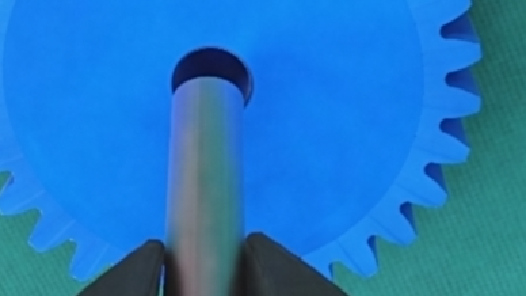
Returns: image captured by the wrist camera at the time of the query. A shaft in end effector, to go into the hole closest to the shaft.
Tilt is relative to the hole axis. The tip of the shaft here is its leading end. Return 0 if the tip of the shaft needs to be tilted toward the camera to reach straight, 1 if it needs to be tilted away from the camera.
1

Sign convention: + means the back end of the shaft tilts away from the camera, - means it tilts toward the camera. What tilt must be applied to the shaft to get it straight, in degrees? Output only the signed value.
-23

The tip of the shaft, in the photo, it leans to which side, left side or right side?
left

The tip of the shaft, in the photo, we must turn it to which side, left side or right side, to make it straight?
right

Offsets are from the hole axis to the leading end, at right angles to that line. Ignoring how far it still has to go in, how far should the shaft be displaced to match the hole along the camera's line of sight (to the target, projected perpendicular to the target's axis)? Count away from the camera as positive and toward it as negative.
+2.3 mm

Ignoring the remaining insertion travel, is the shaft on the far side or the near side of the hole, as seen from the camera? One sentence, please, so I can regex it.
It is on the near side.
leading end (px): [207, 100]
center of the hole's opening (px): [212, 84]
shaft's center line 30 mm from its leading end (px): [205, 248]
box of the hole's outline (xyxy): [173, 48, 250, 120]
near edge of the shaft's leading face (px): [216, 76]
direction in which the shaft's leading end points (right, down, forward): [-0.03, -0.65, 0.76]
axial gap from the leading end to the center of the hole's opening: 0.0129 m
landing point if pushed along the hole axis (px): [214, 73]
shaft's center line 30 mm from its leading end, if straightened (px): [188, 180]
